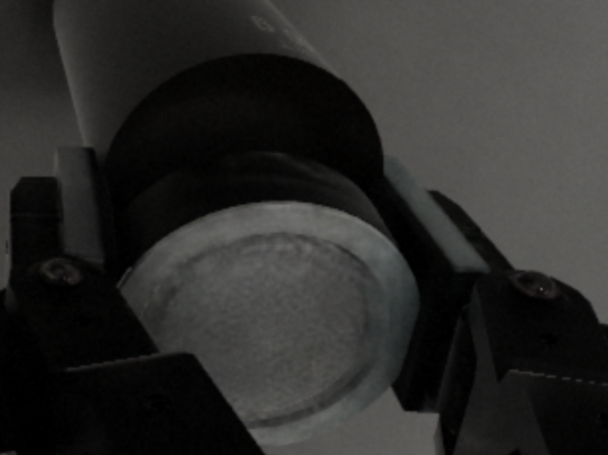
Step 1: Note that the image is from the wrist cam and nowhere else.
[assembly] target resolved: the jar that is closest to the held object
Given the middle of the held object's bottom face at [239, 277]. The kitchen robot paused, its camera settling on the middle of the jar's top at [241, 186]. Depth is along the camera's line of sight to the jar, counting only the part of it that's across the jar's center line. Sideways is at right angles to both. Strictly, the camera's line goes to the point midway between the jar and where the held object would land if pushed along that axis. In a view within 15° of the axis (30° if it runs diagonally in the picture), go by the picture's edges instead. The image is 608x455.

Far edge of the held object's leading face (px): [289, 375]
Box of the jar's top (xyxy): [101, 53, 382, 305]
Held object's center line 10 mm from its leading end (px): [255, 322]
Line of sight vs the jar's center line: 30°
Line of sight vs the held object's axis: 39°
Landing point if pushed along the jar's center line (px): [225, 246]

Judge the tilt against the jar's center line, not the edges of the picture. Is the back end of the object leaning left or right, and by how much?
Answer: Left, 3°

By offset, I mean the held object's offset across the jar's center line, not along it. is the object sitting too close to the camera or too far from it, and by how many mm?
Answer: too far from the camera, 8.1 mm

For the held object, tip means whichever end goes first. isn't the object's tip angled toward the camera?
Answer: yes

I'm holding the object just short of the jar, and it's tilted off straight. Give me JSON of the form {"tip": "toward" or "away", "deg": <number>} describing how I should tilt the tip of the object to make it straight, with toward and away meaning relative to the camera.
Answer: {"tip": "away", "deg": 4}
